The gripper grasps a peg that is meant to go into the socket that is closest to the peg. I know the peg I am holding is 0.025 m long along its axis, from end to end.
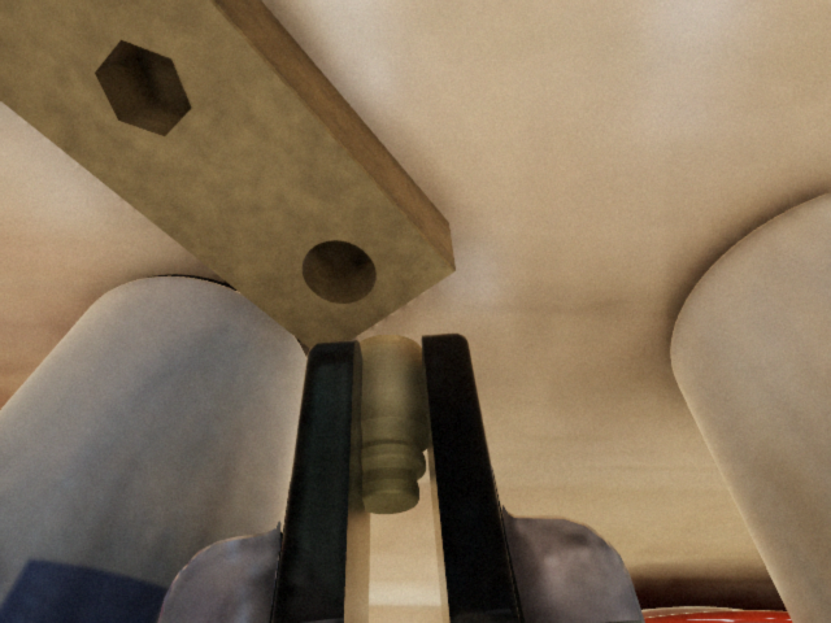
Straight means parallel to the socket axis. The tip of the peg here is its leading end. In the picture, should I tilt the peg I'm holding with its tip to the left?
No
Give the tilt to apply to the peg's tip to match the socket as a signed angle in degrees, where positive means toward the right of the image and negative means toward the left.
+5°
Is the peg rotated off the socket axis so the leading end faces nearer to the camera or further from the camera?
Nearer
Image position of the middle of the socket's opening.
x=339, y=273
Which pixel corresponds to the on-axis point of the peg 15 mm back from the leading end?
x=389, y=438
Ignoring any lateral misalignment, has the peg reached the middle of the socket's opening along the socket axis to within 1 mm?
No
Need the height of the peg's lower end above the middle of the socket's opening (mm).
25.3
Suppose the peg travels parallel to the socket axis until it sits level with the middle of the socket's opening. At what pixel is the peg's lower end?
x=390, y=275
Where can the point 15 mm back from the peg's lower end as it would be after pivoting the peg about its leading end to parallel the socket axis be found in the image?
x=383, y=427
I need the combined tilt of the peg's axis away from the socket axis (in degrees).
12
